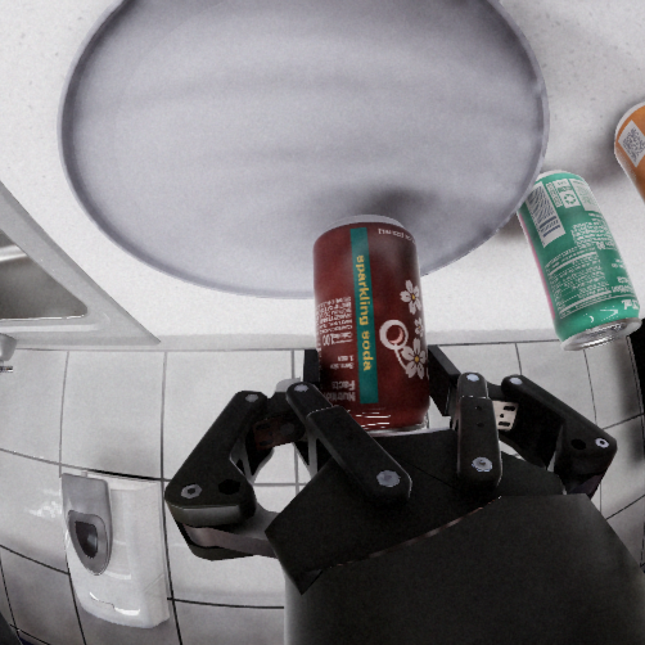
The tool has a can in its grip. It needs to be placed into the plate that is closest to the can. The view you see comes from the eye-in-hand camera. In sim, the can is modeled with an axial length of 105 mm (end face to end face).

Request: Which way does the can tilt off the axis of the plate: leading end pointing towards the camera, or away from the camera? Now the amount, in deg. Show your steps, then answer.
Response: If it were straight, the can would be seen about 55° from end-on
It's seen about 65° from end-on
Its back end leans 65 - 55 = 10° away from the camera, so its leading end points towards the camera
Answer: Towards, 10°

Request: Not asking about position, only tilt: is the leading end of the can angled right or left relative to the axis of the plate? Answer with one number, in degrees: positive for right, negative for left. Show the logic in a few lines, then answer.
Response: Leading end at (363, 233)
50 mm back along its center line: (369, 321)
If it were straight, that would be at (373, 316)
The difference has a component of 2.8 px left
At about 1.95 px/mm, that's 2.8 / 1.95 = 1.4 mm
Its back end leans asin(1.4 / 50) = 2° that way, so its leading end points right
Answer: 2

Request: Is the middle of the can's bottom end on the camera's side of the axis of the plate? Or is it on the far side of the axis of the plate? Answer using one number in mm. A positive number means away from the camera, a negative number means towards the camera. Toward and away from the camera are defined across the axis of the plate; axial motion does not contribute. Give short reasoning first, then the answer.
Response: Leading end at (363, 233), plate at (304, 196)
Gap along the axis ≈ 12.7 mm
Pushed straight in, it lands at (360, 216)
Its miss has a component of 24.1 px away from the camera
Scale that way ≈ 1.15 px/mm
Offset = 24.1 / 1.15 = 21.0 mm
Answer: 21.0
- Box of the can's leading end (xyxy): [321, 213, 405, 249]
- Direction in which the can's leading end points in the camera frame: [-0.03, -0.99, 0.16]
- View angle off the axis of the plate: 48°
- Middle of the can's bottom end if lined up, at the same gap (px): (305, 214)
